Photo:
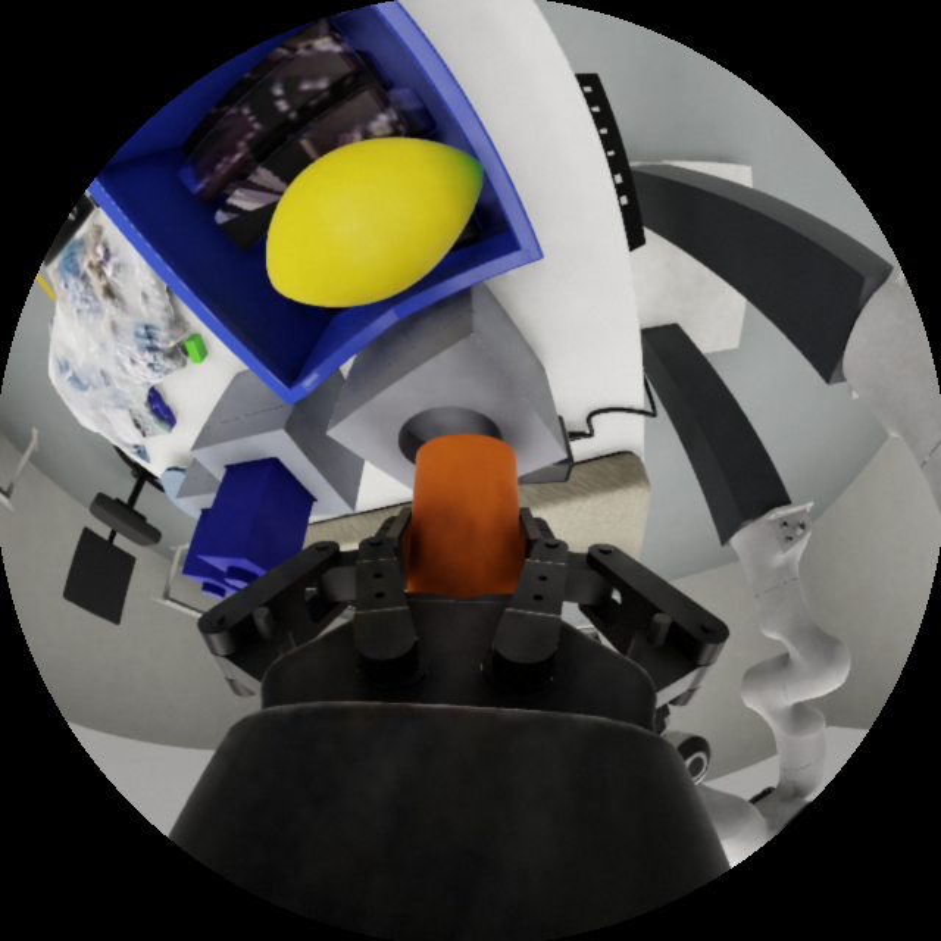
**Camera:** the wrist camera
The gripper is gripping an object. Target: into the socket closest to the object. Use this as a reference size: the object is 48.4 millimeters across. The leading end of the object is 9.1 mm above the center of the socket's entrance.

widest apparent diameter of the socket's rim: 104 px
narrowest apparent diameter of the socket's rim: 68 px
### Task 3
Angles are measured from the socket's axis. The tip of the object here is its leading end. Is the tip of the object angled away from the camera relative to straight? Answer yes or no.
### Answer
no
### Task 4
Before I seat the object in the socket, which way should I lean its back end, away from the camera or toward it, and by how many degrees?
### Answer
Toward the camera, by 10.5 degrees.
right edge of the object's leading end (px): [515, 460]
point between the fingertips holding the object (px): [465, 530]
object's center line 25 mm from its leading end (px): [465, 508]
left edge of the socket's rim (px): [398, 444]
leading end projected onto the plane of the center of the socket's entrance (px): [466, 444]
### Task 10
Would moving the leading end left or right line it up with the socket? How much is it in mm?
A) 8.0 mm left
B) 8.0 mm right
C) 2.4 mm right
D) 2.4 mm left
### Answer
A
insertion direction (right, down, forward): [-0.01, -0.81, 0.58]
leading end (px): [466, 458]
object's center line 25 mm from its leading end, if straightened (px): [466, 503]
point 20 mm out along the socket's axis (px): [449, 477]
